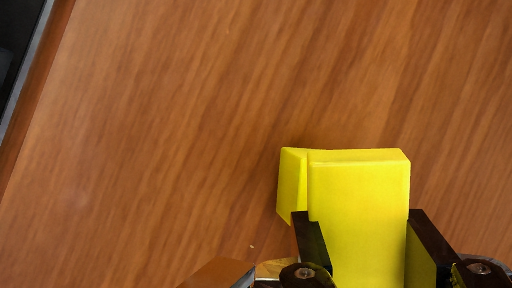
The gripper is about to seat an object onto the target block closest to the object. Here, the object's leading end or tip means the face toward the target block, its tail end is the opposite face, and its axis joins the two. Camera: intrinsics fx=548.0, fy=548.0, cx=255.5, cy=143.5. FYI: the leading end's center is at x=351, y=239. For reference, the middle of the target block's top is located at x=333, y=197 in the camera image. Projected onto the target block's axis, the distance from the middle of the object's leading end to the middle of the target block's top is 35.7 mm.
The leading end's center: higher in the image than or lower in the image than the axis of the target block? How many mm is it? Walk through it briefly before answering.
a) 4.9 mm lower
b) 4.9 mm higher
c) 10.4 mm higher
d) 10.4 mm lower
Leading end at x=351, y=239, target block at x=333, y=197
Gap along the axis ≈ 35.7 mm
Pushed straight on, it lands at x=316, y=210
Its miss has a component of 12.5 px toward the bottom of the picture
Scale that way ≈ 2.55 px/mm
Offset = 12.5 / 2.55 = 4.9 mm
=> a
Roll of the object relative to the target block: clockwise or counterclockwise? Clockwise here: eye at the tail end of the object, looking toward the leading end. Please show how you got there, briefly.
Across its leading end, its midline runs from x=306, y=241 to x=397, y=238
Matched to the target block, that would run from x=307, y=235 to x=396, y=244
So it's rolled about 8° counterclockwise
=> counterclockwise
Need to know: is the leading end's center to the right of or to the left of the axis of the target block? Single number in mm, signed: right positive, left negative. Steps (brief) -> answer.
Leading end at x=351, y=239, target block at x=333, y=197
Gap along the axis ≈ 35.7 mm
Pushed straight on, it lands at x=316, y=210
Its miss has a component of 16.9 px left
Scale that way ≈ 2.49 px/mm
Offset = 16.9 / 2.49 = 6.8 mm
=> -6.8
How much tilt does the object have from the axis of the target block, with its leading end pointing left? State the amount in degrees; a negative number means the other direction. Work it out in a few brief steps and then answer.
Leading end at x=351, y=239
10 mm back along its center line: x=357, y=253
If it were straight, that would be at x=364, y=250
The difference has a component of 6.4 px left
At about 3.12 px/mm, that's 6.4 / 3.12 = 2.1 mm
Its tail end leans asin(2.1 / 10) = 12° that way, so its leading end points right
=> -12
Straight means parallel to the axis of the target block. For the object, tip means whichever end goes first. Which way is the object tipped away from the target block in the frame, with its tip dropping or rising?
rising
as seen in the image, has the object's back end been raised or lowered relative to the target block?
it's been lowered.
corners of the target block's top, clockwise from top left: x=301, y=157, x=373, y=161, x=364, y=235, x=293, y=233
